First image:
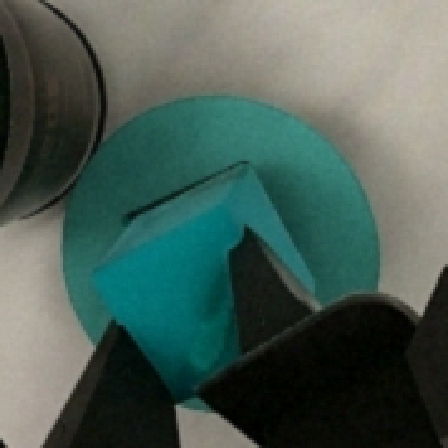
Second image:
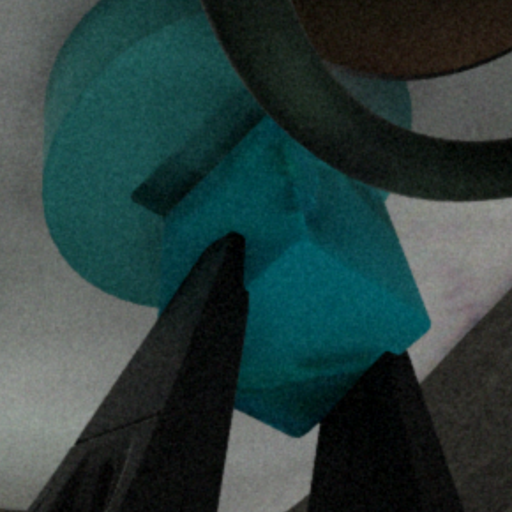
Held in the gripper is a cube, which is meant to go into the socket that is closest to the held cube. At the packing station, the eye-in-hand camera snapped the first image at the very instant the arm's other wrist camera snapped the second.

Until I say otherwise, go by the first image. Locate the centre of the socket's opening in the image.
[213, 254]
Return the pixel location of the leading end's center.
[222, 251]
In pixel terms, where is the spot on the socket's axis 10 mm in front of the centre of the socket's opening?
[209, 261]
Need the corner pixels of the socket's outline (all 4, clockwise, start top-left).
[119, 217], [247, 158], [312, 293], [180, 348]
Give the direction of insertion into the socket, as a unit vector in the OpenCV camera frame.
[0.20, -0.01, 0.98]
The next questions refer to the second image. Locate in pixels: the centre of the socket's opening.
[248, 174]
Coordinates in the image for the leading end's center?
[273, 202]
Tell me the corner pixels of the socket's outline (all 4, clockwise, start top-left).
[122, 195], [257, 69], [356, 156], [240, 262]
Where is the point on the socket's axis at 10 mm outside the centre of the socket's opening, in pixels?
[260, 201]
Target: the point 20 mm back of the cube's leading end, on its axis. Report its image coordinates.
[287, 264]
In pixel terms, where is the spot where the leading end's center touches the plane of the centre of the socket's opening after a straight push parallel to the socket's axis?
[262, 178]
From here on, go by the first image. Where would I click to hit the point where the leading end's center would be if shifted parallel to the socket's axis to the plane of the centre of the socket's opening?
[224, 245]
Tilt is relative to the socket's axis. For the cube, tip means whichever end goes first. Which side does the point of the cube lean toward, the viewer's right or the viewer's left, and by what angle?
The viewer's right, 7°
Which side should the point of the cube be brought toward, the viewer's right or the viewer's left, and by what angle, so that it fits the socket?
The viewer's left, 7°
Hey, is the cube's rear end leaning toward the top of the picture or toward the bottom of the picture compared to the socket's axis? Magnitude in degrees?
Down, 8°
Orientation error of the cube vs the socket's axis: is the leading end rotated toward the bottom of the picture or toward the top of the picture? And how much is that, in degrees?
Up, 8°
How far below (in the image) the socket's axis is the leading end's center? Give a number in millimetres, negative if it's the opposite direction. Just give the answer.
-3.0
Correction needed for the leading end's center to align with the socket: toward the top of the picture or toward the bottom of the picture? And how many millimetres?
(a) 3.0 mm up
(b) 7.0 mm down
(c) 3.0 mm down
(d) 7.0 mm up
c
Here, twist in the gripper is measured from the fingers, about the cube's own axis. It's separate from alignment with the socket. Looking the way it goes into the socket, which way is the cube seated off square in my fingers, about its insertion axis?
Clockwise
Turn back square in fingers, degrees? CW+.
-9°
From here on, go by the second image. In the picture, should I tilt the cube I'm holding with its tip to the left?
Yes
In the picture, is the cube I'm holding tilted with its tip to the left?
No
